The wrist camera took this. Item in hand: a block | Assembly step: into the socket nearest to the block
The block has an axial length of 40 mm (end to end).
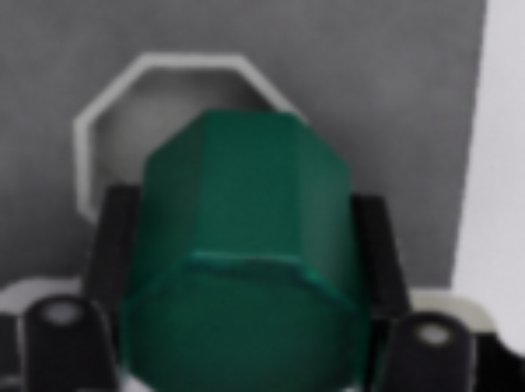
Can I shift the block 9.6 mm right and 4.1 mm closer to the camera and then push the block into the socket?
Not yet. That move goes the wrong way. Swing the block's rear end 7° right and 11° closer to the camera, pivoting on its leading end. Shift the block 9.6 mm left and 4.1 mm closer to the camera. Then slide it straight in.
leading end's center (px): x=246, y=194
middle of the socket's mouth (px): x=190, y=165
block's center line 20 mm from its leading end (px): x=243, y=266
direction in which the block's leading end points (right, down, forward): [0.03, -0.60, 0.80]
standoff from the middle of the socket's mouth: 7.2 mm
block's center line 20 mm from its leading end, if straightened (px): x=255, y=245
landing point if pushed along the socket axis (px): x=243, y=178
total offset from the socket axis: 10.4 mm
